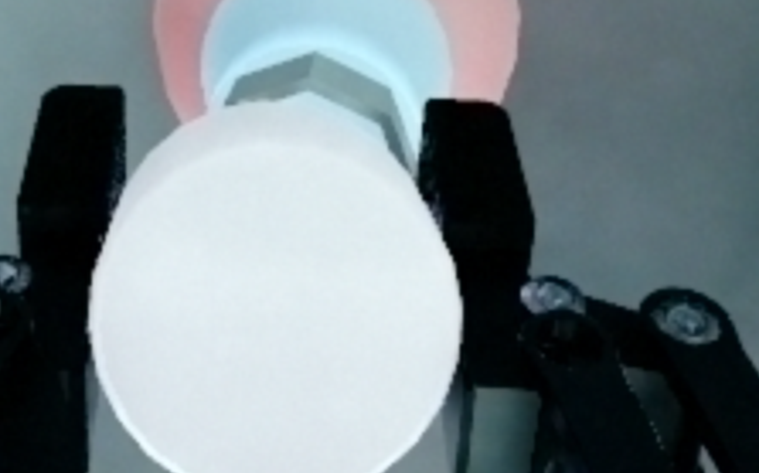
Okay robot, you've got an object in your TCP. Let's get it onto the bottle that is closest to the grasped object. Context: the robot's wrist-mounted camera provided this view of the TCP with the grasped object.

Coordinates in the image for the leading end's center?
[271, 266]
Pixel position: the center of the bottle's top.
[303, 191]
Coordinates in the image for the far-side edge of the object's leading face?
[240, 429]
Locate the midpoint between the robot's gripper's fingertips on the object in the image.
[271, 184]
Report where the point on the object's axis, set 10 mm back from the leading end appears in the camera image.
[273, 298]
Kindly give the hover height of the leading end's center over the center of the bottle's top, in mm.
23.6
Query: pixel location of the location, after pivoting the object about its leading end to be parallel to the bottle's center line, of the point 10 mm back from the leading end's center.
[261, 308]
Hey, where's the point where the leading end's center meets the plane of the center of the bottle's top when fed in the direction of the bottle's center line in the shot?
[288, 186]
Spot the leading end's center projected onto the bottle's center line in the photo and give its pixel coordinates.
[288, 271]
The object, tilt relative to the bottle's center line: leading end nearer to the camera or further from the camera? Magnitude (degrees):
6° further
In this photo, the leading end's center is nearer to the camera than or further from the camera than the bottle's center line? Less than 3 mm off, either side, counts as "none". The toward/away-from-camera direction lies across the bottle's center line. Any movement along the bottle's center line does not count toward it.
none
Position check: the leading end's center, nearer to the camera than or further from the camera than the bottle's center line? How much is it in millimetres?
0.2 mm nearer
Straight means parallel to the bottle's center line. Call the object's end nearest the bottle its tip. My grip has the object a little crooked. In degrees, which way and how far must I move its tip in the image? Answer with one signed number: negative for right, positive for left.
-4°
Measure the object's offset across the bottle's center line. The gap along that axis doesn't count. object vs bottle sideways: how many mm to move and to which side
1.6 mm, right
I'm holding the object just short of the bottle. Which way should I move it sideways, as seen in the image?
Right.
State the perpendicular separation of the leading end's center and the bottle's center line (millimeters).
1.7
